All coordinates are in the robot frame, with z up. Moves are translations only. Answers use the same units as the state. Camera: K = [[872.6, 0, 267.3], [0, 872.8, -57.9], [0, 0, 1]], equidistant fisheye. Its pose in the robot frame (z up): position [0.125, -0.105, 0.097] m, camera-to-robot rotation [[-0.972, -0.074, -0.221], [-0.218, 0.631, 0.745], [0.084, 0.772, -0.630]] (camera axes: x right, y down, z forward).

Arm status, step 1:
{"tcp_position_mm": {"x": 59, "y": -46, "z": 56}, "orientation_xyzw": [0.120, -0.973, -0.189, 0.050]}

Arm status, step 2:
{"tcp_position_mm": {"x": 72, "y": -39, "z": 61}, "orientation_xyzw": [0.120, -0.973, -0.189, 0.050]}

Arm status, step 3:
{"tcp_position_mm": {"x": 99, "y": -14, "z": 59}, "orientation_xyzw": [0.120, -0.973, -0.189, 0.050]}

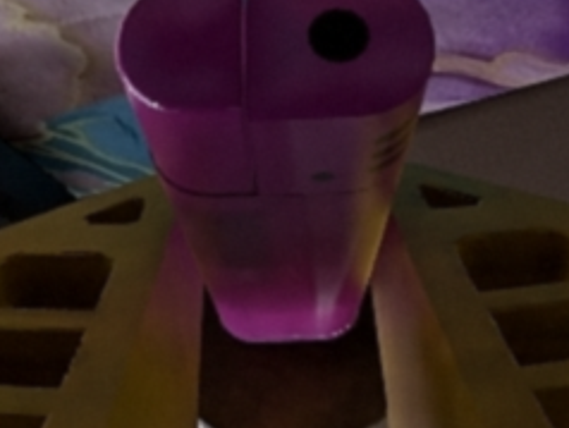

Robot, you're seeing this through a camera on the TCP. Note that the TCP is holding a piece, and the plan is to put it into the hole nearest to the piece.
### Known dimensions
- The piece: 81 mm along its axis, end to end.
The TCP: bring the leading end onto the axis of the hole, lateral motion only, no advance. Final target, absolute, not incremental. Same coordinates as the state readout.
{"x": 99, "y": -14, "z": 59}
